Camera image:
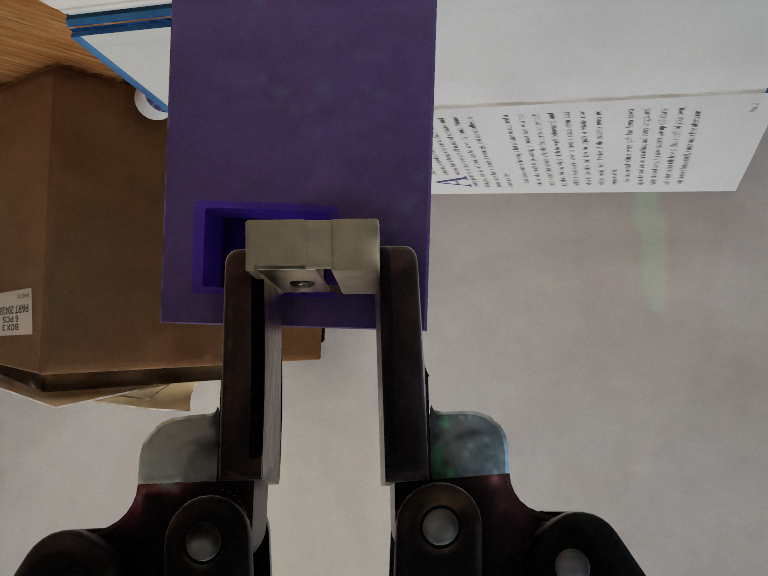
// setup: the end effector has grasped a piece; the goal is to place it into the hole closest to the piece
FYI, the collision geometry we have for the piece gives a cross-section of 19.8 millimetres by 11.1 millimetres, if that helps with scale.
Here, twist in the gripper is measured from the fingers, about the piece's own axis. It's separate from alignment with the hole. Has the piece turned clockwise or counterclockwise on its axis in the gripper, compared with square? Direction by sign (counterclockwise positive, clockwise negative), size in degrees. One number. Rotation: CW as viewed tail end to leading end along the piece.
-1
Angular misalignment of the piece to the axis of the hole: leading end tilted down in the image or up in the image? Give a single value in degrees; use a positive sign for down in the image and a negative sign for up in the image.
0
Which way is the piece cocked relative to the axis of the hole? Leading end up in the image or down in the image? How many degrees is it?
0 degrees
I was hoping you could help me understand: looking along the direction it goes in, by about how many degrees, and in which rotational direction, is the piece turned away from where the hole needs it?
2° counterclockwise
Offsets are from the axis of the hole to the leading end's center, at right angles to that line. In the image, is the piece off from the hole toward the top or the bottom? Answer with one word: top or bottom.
bottom
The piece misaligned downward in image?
Yes
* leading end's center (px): x=327, y=265
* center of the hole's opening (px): x=265, y=249
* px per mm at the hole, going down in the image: 4.9
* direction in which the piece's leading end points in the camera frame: [0.00, 0.01, 1.00]
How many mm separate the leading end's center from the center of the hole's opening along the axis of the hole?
Can't tell exactly when looking along the axis: about 0 to 15 mm. A look from the side would settle it.
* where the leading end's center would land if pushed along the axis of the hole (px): x=330, y=267
